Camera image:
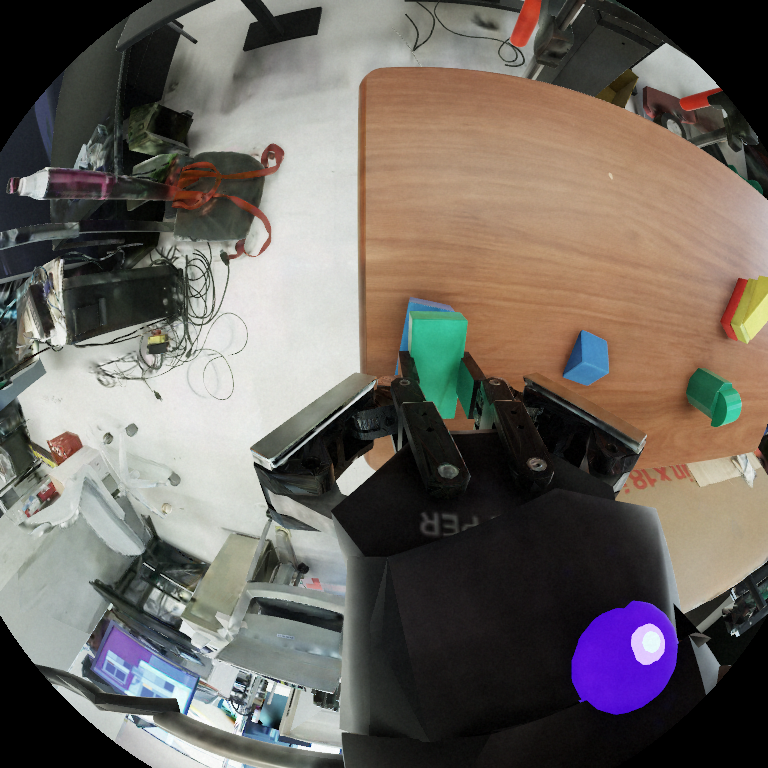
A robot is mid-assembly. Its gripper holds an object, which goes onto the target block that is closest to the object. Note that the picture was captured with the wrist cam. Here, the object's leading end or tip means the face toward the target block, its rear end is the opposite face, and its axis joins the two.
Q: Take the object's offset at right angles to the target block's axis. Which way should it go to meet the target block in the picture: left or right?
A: Left
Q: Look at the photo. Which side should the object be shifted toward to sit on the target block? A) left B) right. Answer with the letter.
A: A
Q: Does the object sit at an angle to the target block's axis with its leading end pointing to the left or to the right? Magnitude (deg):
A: 6° left
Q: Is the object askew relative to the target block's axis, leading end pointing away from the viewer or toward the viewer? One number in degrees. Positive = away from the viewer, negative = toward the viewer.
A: -9
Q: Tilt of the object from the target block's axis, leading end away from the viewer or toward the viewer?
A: Toward
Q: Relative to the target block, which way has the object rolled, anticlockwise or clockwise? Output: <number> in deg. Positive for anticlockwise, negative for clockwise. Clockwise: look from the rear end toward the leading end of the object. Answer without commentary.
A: 9
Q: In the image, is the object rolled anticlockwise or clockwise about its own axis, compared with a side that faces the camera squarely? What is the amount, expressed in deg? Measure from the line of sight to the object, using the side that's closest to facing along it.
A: 22° clockwise
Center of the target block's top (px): [422, 352]
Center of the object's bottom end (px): [431, 361]
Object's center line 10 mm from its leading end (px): [434, 369]
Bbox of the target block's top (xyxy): [390, 301, 456, 399]
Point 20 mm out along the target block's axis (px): [422, 362]
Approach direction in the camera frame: [0.11, -0.37, 0.92]
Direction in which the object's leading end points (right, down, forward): [-0.03, -0.51, 0.86]
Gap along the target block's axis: 19 mm
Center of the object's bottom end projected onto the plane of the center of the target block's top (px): [430, 352]
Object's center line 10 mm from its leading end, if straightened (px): [432, 367]
